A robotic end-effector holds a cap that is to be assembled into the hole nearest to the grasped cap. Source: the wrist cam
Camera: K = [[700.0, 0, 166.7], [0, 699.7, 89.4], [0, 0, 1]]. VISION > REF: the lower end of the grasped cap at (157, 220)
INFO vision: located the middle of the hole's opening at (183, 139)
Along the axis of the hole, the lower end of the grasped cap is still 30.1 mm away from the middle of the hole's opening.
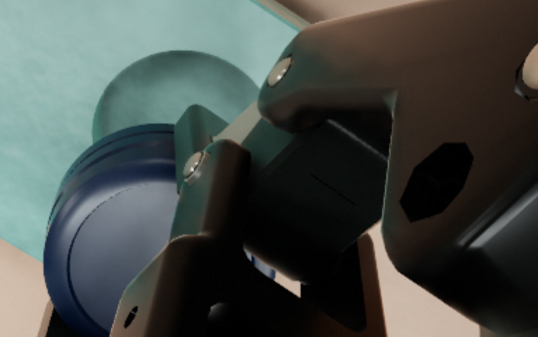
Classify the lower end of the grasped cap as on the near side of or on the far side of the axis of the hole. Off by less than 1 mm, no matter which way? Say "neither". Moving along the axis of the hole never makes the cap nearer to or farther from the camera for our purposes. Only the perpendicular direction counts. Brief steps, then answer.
Leading end at (157, 220), hole at (183, 139)
Gap along the axis ≈ 30.1 mm
Pushed straight in, it lands at (169, 162)
Its miss has a component of 25.3 px to the far side
Scale that way ≈ 3.59 px/mm
Offset = 25.3 / 3.59 = 7.0 mm
Final answer: far side
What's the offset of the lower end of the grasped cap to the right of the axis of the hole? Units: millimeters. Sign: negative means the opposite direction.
-2.2
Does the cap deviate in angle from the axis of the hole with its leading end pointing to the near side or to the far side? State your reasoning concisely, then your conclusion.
Leading end at (157, 220)
10 mm back along its center line: (159, 243)
If it were straight, that would be at (152, 245)
The difference has a component of 2.7 px to the near side
At about 4.29 px/mm, that's 2.7 / 4.29 = 0.6 mm
Its tail end leans asin(0.6 / 10) = 3° that way, so its leading end points to the far side
Final answer: far side
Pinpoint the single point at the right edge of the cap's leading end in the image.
(259, 234)
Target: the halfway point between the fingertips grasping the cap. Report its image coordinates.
(160, 227)
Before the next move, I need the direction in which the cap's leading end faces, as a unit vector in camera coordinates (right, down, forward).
[-0.05, -0.29, 0.96]
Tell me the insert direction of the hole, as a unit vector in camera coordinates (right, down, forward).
[0.09, -0.32, 0.94]
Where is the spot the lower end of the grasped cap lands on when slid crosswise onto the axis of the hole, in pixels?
(173, 194)
